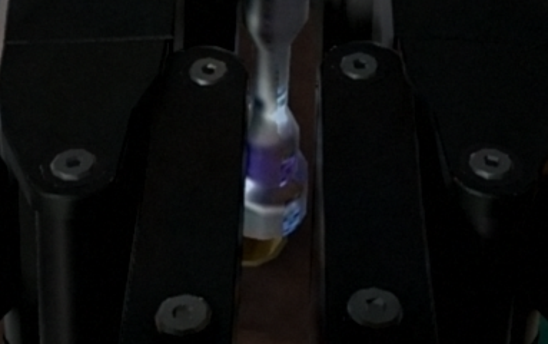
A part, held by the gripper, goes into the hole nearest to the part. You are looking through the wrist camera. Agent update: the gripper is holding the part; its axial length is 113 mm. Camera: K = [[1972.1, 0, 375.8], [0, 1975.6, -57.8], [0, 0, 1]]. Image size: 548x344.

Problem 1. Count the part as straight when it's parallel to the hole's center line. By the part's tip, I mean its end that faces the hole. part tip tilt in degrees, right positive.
11.7
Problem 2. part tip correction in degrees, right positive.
-11.7
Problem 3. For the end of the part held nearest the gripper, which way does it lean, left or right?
left
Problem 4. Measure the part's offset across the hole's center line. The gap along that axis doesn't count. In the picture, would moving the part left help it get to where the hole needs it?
Yes
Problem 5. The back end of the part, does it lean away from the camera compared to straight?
No
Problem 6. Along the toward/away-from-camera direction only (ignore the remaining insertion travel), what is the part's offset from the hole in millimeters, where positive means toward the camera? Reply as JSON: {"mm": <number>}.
{"mm": -0.8}
